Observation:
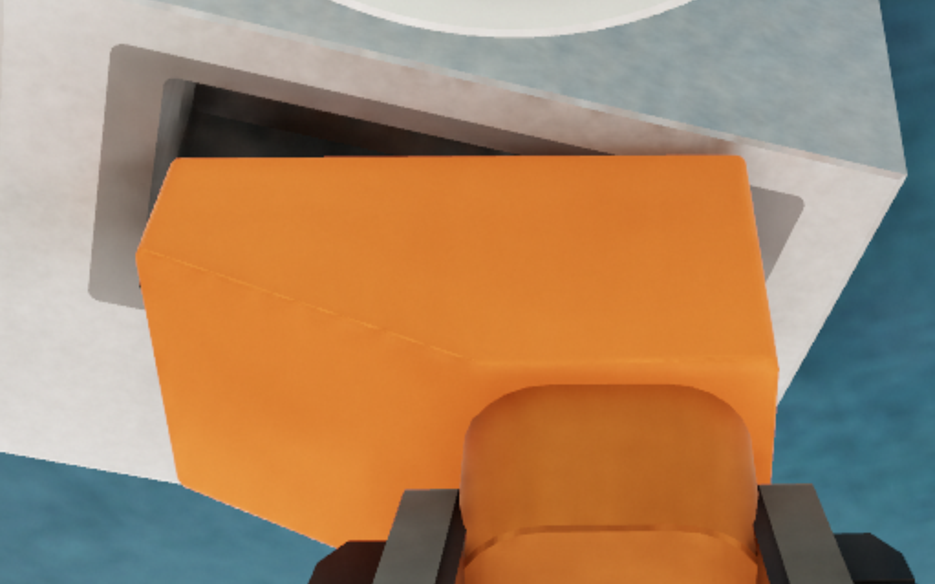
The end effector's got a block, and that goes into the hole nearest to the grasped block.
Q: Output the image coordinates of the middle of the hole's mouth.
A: [435, 250]

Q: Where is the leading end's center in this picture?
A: [465, 274]

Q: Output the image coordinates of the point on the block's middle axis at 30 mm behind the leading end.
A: [448, 443]

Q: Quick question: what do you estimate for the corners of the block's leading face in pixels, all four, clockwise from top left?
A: [169, 156], [746, 153], [733, 381], [208, 385]

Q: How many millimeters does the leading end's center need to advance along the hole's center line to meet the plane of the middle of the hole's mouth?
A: 5 mm

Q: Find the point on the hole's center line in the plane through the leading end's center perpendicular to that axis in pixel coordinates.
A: [431, 282]

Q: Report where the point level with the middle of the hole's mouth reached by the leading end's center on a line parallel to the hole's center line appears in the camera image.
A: [468, 242]

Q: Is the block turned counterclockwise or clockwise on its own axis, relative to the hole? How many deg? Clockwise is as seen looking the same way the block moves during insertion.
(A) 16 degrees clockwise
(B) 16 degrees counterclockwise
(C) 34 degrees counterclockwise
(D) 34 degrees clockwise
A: B

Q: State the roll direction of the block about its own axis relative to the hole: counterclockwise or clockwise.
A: Counterclockwise

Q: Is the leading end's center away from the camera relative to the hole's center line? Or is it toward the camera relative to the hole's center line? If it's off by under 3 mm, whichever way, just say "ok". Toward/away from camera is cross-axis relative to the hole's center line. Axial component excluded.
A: ok

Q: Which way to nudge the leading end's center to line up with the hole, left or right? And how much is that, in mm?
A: Left, 4 mm

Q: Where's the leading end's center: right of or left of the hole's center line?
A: Right

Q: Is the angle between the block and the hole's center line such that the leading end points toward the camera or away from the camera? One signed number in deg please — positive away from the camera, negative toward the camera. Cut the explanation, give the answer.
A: 11

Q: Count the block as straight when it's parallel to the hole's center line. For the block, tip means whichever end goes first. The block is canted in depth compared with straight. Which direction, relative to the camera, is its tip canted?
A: Away from the camera
